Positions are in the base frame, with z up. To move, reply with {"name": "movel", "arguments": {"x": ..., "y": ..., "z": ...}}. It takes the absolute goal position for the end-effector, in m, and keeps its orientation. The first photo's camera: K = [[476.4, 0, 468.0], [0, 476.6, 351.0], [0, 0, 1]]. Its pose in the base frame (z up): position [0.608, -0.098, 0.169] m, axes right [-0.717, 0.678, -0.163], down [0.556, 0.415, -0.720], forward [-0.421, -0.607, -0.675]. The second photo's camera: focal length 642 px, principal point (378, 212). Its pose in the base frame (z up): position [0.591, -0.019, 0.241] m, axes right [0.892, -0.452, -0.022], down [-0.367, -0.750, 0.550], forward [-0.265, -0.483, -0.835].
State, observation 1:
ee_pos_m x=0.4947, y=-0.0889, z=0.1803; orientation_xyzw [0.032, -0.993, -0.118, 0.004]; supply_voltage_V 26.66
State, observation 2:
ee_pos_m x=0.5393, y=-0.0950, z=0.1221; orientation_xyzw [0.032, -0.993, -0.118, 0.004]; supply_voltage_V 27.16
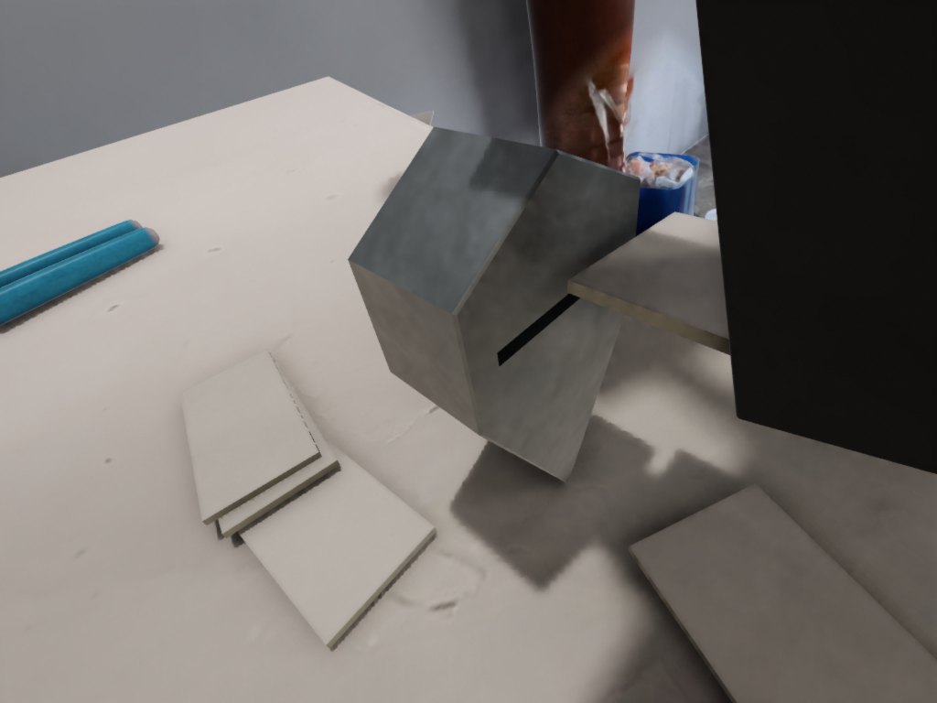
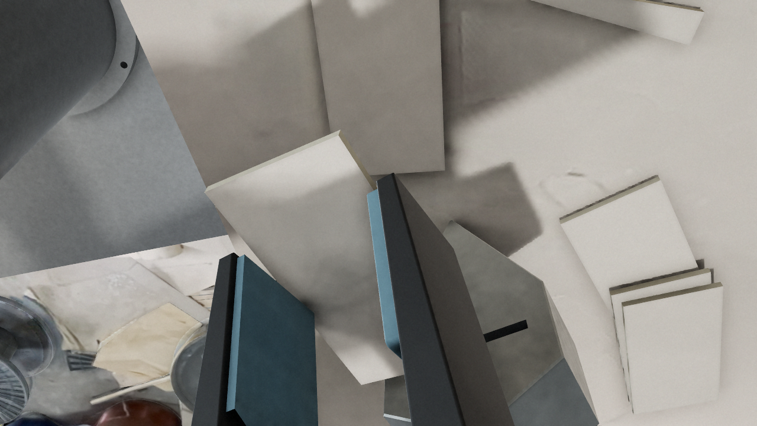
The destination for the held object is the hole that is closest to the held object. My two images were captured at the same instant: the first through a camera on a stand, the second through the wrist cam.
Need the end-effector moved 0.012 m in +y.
{"name": "movel", "arguments": {"x": 0.5393, "y": -0.0830, "z": 0.1221}}
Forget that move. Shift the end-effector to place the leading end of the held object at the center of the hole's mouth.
{"name": "movel", "arguments": {"x": 0.5511, "y": -0.1005, "z": 0.1139}}
